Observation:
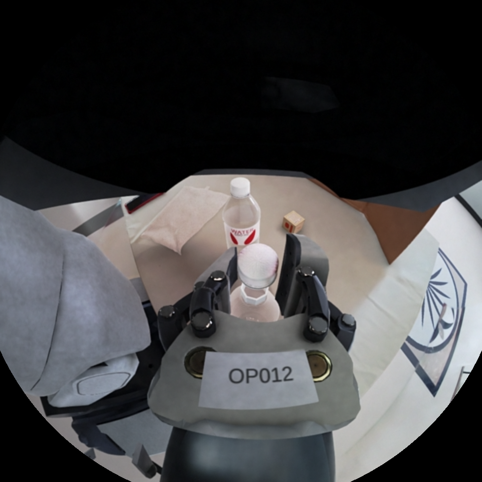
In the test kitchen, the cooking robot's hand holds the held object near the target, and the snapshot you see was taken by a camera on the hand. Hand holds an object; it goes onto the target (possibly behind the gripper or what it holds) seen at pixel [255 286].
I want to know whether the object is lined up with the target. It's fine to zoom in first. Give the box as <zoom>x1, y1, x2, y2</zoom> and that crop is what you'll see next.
<zoom>200, 240, 300, 340</zoom>
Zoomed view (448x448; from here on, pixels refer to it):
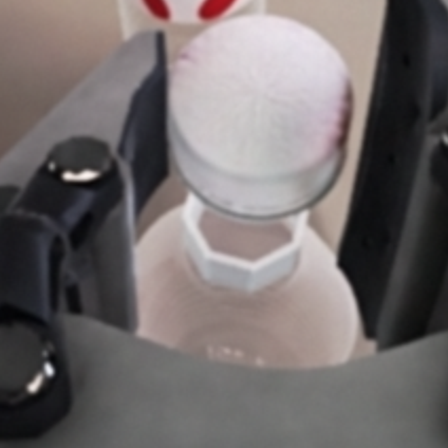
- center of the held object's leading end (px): (258, 137)
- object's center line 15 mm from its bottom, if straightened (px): (263, 96)

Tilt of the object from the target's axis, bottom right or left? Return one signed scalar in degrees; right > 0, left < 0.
0

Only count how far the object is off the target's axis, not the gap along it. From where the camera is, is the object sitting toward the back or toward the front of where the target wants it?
back

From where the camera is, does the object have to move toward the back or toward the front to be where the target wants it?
front
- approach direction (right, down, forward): [0.02, 0.61, 0.79]
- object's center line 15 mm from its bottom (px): (262, 102)

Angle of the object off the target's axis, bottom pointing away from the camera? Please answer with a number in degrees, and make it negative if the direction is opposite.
5
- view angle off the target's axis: 24°
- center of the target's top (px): (246, 209)
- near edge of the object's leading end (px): (249, 222)
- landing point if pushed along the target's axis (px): (251, 197)

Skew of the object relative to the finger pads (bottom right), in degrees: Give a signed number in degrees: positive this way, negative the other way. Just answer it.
0
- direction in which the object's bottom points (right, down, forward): [0.04, 0.54, 0.84]
